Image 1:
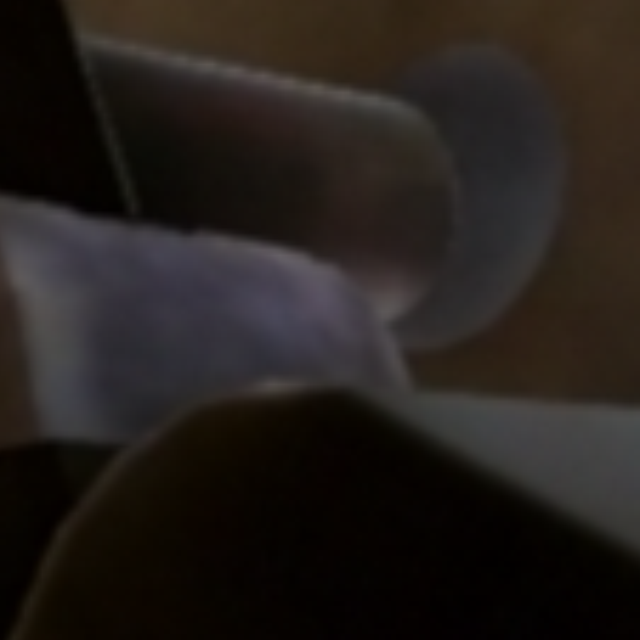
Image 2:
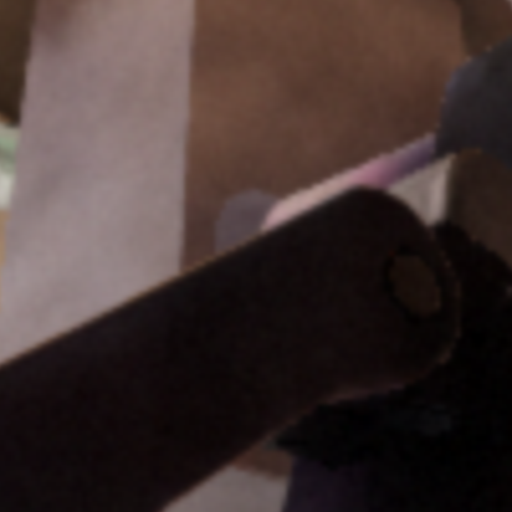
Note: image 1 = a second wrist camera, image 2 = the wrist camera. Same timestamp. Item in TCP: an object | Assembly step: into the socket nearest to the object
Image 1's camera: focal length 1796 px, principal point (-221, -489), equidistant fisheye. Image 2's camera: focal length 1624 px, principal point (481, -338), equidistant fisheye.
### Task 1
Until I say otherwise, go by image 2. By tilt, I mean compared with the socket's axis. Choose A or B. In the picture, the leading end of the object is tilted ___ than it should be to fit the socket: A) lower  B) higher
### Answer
B
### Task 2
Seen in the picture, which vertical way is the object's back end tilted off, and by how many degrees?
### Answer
Down, 5°
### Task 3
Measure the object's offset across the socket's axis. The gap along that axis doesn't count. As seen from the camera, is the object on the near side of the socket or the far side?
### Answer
near
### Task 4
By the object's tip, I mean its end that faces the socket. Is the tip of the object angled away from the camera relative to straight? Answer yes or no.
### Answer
yes
